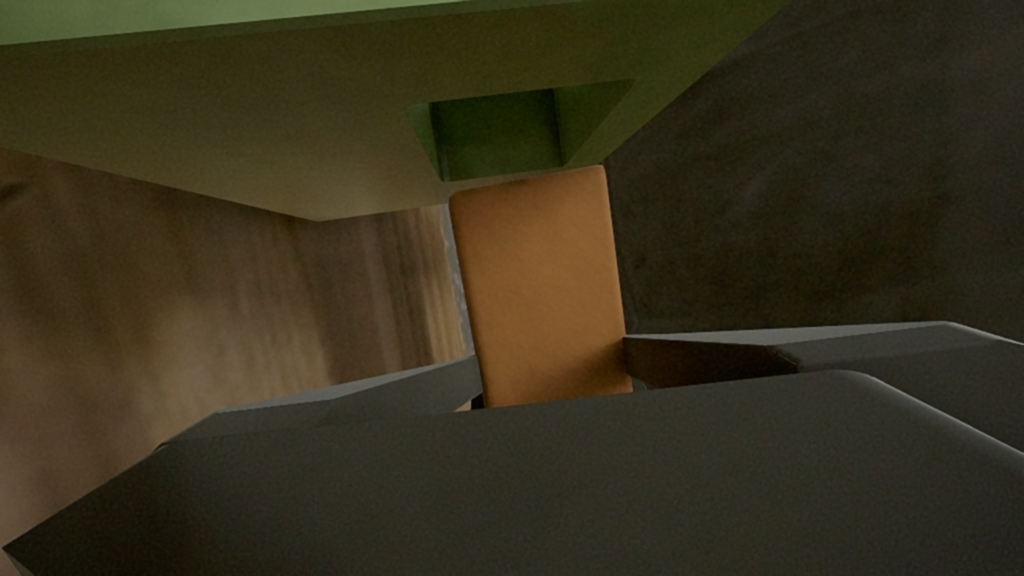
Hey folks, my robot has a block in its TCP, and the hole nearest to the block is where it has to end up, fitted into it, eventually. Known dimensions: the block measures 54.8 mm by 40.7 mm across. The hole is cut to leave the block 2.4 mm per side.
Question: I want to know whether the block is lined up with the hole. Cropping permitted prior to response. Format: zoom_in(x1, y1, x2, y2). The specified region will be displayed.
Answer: zoom_in(320, 50, 790, 520)
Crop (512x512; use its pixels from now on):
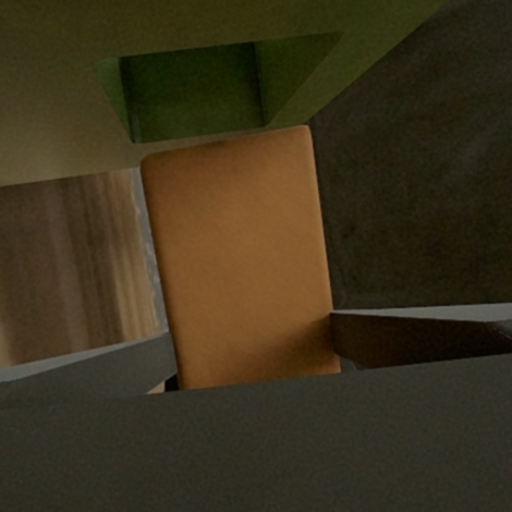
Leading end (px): (226, 155)
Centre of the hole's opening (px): (207, 105)
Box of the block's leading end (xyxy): [137, 121, 309, 175]
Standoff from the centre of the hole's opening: 1.04 cm
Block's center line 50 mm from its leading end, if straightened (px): (249, 316)
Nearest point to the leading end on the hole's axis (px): (213, 146)

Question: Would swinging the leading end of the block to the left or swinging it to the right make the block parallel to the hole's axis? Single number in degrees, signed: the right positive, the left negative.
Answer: +1

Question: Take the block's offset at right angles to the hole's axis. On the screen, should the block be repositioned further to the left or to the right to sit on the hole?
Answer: It should be repositioned further to the left.

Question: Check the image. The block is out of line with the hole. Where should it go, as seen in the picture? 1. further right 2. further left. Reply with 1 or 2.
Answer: 2

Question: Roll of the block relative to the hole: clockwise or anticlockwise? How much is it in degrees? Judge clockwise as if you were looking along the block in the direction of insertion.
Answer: Anticlockwise, 10°

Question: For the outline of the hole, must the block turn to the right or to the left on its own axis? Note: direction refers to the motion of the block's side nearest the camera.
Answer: Right

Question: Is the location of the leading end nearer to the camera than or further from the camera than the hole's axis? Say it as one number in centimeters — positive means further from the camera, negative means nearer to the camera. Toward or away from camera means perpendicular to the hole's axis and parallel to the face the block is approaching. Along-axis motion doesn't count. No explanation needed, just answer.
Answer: +1.57

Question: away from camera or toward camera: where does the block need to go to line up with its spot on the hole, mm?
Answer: toward camera, 15.7 mm

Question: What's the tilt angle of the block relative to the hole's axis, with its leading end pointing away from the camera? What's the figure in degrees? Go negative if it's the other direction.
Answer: -1

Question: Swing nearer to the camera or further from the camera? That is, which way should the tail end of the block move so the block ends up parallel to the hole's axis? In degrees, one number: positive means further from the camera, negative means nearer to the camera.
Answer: -1
